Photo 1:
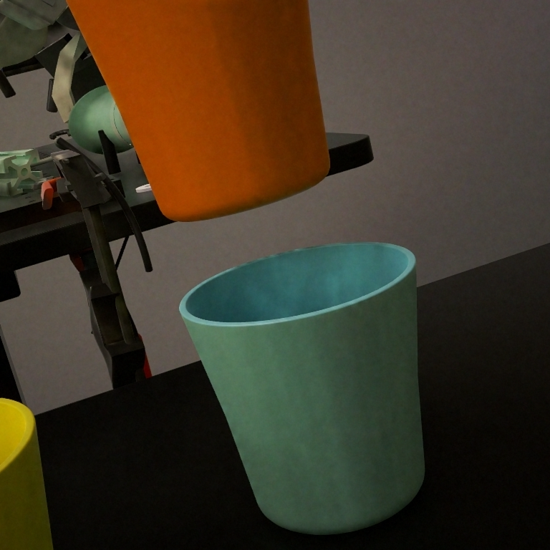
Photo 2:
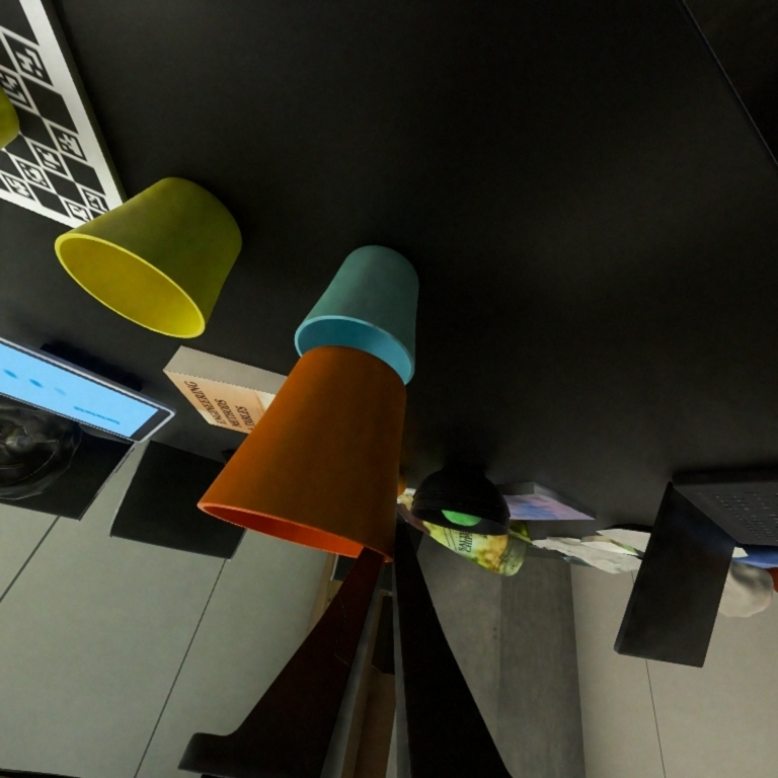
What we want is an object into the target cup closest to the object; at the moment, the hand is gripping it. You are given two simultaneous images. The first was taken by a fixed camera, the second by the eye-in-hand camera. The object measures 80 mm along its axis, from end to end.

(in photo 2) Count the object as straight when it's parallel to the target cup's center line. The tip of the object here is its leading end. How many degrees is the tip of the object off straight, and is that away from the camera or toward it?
3°, away from the camera

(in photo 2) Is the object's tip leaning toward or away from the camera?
It's leaning away from the camera.

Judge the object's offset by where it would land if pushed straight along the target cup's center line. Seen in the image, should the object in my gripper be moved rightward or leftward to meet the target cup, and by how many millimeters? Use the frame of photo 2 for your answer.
Leftward, 3.3 mm

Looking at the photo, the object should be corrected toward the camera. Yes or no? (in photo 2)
No

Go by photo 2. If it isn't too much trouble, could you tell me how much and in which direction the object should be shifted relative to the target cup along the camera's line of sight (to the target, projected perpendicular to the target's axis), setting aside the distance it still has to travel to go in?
22.2 mm away from the camera
